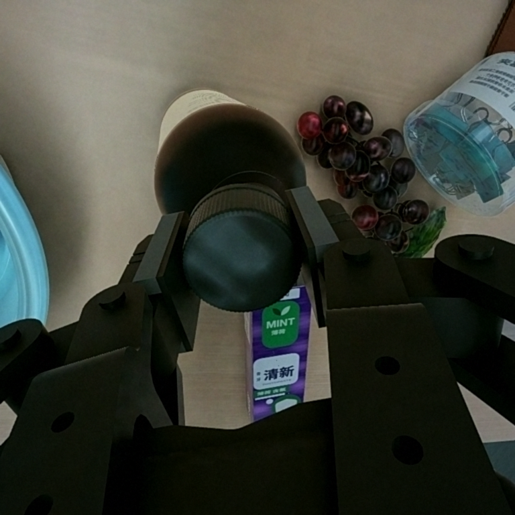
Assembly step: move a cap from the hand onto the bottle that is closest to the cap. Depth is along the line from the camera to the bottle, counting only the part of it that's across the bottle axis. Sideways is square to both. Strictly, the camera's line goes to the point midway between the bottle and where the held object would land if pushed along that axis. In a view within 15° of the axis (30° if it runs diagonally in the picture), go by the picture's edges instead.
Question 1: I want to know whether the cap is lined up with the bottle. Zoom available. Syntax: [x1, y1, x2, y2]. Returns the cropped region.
[100, 90, 360, 350]
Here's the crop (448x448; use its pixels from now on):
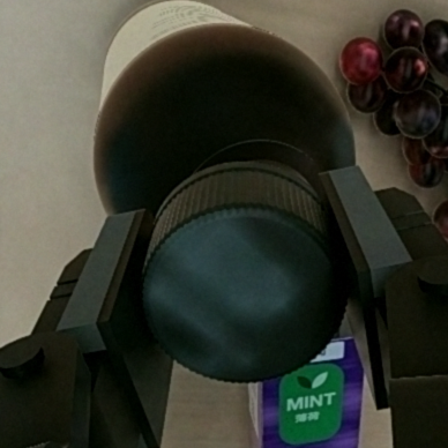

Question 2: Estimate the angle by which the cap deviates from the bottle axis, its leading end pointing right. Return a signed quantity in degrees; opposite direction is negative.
9.6

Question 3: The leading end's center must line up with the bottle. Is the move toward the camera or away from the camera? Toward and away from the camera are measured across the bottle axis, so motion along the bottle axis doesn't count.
away

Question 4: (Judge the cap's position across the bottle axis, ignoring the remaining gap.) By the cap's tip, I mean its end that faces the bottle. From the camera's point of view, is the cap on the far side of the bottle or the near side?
The near side

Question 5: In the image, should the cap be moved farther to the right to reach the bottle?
Yes
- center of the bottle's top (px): (257, 220)
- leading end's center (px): (244, 250)
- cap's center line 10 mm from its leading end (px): (244, 279)
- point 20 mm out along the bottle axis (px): (281, 263)
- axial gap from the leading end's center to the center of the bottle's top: 20.7 mm
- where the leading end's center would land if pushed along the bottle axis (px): (224, 207)
